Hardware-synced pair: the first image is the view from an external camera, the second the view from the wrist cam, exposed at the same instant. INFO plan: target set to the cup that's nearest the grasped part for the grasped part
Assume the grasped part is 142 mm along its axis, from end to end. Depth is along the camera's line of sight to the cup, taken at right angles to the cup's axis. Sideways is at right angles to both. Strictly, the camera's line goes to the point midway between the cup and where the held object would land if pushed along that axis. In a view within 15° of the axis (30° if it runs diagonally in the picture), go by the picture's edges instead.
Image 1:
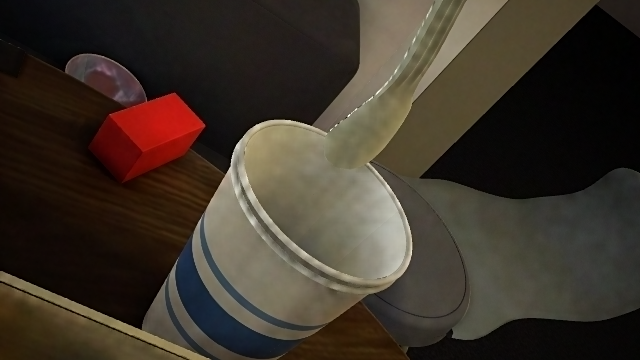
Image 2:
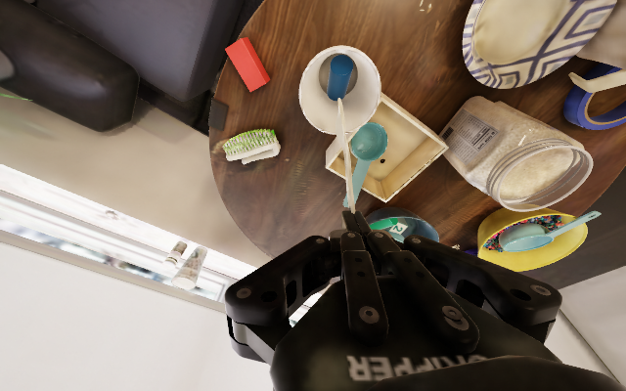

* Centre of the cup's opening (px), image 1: [330, 196]
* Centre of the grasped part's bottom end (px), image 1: [352, 167]
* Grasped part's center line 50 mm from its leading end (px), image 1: [398, 90]
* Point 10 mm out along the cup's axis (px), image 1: [344, 181]
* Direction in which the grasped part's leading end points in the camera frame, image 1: [-0.29, 0.53, 0.80]
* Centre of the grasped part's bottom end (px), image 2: [340, 104]
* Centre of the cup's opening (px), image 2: [338, 95]
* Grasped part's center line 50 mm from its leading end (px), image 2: [344, 141]
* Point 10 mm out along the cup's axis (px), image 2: [339, 98]
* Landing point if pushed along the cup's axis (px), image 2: [339, 99]
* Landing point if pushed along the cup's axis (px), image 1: [324, 197]
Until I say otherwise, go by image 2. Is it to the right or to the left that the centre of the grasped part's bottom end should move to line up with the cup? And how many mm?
Left, 1 mm
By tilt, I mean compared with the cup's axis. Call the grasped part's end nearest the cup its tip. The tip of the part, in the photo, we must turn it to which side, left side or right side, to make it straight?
right
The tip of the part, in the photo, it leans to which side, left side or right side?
left
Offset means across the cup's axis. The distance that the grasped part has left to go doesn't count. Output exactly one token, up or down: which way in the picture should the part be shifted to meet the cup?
up
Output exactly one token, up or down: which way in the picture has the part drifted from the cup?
down
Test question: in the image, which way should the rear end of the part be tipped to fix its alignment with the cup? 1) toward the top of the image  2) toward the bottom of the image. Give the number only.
1
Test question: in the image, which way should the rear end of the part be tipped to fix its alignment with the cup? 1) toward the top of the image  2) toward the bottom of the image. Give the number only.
1
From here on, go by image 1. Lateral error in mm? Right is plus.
-1 mm
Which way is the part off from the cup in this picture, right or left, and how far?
Left, 1 mm
